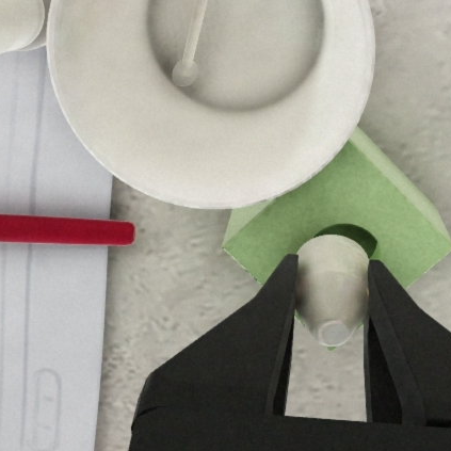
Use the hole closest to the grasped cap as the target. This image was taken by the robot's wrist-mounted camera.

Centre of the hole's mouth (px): (343, 259)
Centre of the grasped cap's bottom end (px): (331, 264)
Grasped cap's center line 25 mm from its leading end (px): (331, 330)
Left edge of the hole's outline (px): (305, 262)
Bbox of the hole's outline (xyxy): [305, 223, 382, 295]
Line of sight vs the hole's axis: 23°
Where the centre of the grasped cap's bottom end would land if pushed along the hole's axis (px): (331, 259)
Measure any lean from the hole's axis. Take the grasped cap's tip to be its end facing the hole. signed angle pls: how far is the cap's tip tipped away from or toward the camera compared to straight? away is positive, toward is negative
-13°
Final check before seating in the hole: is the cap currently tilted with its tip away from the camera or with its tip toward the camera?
It is tilted with its tip 13° toward the camera.
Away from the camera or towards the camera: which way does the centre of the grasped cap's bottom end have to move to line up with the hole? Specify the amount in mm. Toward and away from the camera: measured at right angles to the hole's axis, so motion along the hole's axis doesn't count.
Away, 0.5 mm
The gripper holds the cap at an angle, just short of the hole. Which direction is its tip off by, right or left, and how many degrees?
Right, 2 degrees
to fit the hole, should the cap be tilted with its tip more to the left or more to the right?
left
